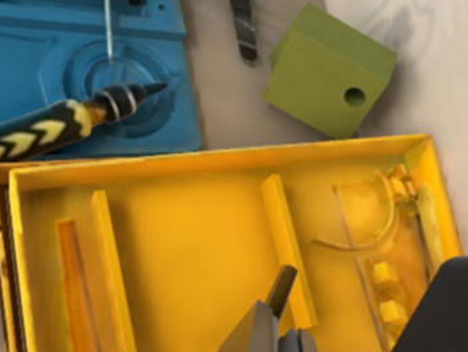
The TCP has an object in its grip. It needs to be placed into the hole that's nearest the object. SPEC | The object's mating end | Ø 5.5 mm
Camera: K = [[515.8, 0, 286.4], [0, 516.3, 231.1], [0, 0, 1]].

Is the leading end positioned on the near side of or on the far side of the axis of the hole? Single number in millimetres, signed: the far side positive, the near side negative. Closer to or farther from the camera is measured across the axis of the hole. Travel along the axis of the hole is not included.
-6
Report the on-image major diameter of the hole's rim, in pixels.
22
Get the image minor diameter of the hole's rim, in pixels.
18
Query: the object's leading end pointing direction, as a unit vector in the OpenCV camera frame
[0.37, -0.83, 0.42]
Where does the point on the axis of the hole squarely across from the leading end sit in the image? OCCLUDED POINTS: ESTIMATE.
(287, 279)
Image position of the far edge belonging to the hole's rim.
(351, 105)
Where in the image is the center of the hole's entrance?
(354, 97)
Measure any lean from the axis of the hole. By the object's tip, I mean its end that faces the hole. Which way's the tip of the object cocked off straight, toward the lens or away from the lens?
Toward
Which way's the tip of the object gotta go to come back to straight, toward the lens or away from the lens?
Away
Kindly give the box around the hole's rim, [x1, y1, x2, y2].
[344, 87, 365, 106]
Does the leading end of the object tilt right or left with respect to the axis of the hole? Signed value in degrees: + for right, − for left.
2
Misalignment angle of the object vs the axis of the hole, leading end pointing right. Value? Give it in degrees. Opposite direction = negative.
2
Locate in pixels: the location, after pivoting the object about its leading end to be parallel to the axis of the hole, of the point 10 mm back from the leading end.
(279, 297)
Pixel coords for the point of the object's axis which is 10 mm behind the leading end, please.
(276, 300)
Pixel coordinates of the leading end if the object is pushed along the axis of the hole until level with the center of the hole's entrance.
(358, 84)
